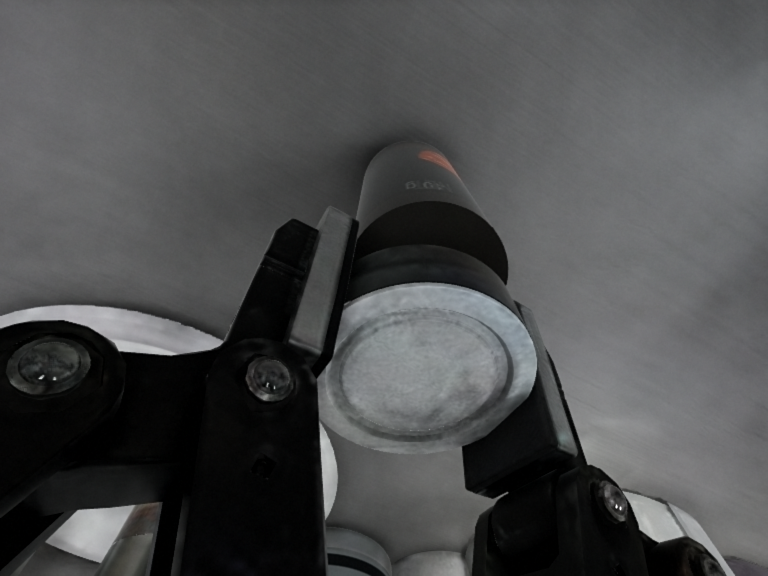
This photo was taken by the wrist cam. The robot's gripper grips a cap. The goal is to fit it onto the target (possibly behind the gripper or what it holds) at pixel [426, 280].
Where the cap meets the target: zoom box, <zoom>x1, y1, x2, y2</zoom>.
<zoom>250, 180, 560, 490</zoom>
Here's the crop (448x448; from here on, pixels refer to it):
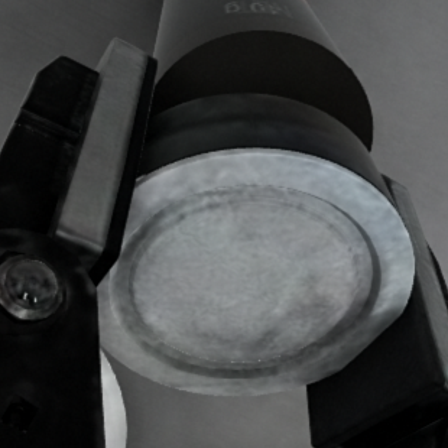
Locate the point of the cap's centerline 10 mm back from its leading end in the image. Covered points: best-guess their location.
[242, 276]
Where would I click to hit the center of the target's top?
[255, 144]
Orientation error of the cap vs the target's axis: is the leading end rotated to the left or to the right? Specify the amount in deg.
0°
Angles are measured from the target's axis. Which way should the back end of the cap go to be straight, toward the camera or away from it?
Toward the camera, by 5°.
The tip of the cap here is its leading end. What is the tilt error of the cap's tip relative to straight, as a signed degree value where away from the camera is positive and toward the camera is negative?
-5°
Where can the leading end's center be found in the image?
[236, 223]
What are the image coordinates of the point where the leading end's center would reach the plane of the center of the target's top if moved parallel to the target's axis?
[228, 146]
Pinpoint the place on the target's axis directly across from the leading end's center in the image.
[269, 221]
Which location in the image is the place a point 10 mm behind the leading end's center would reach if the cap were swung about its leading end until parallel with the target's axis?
[240, 270]
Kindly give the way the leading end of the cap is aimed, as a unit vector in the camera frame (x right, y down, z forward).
[-0.01, -0.55, 0.84]
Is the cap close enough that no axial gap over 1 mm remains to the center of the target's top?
No
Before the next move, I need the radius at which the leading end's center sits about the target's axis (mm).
5 mm
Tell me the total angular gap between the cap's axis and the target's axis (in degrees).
5°
